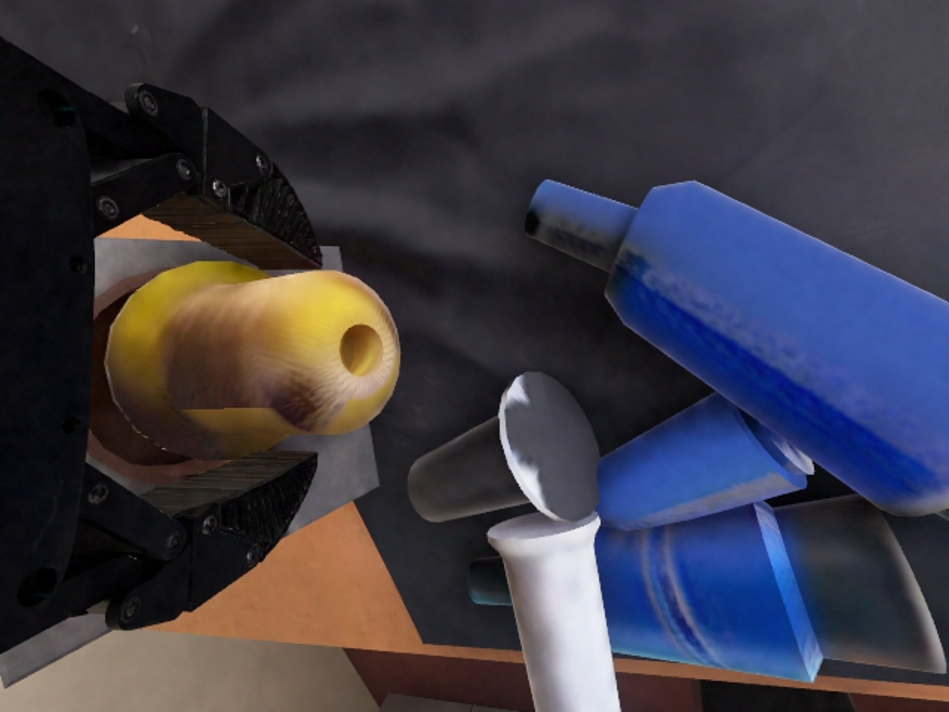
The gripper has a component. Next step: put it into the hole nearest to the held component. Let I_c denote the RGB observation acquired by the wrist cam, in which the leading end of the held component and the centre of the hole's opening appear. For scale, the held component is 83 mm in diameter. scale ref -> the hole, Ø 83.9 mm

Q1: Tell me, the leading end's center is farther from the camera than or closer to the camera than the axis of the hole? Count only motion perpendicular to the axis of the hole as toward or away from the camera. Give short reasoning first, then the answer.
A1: Leading end at [231, 360], hole at [204, 375]
Gap along the axis ≈ 11.3 mm
Pushed straight in, it lands at [219, 361]
Its miss has a component of 16.0 px farther from the camera
Scale that way ≈ 2.49 px/mm
Offset = 16.0 / 2.49 = 6.4 mm
Answer: farther

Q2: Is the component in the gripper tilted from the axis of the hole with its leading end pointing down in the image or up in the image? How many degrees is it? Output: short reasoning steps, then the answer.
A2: Leading end at [231, 360]
50 mm back along its center line: [292, 355]
If it were straight, that would be at [294, 355]
The difference has a component of 0.0 px down in the image
At about 2.79 px/mm, that's 0.0 / 2.79 = 0.0 mm
Its rear end leans asin(0.0 / 50) = 0° that way
Answer: 0°

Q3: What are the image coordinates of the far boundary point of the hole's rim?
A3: [296, 368]

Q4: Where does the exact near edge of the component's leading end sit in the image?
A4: [104, 367]

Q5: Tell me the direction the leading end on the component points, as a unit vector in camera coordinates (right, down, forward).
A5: [-0.79, 0.04, 0.61]
